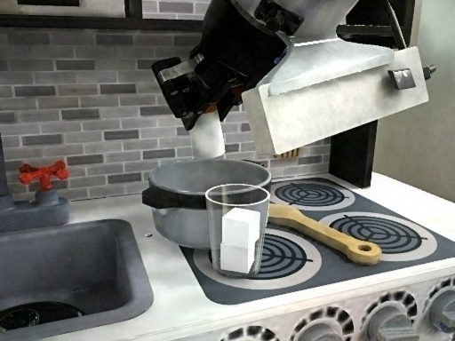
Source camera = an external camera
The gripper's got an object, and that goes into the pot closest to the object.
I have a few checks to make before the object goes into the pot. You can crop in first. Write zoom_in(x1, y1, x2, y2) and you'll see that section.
zoom_in(120, 90, 310, 280)
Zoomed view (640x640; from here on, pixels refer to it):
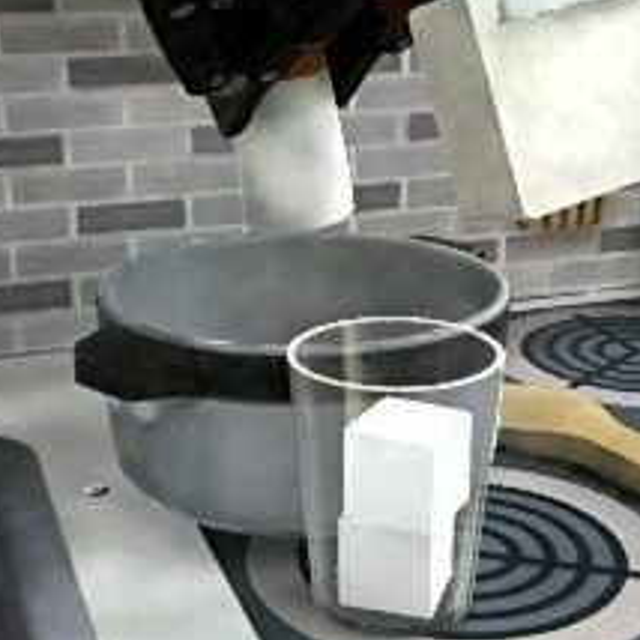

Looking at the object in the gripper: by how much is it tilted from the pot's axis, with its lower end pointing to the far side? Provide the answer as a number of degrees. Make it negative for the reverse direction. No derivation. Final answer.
4

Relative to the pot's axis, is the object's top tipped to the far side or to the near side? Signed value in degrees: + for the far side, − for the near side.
-4
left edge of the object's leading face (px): (245, 223)

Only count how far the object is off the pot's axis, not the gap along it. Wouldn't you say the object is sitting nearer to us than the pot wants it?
No

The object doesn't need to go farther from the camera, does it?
No, it doesn't.
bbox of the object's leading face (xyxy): [245, 199, 354, 235]
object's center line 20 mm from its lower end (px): (290, 154)
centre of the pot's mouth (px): (304, 280)
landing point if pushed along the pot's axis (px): (300, 271)
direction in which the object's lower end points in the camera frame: [0.12, 0.93, 0.35]

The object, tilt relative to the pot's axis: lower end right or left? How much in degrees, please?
7° right

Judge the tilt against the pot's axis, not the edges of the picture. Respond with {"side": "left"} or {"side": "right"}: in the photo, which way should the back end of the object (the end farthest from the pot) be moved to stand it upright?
{"side": "right"}
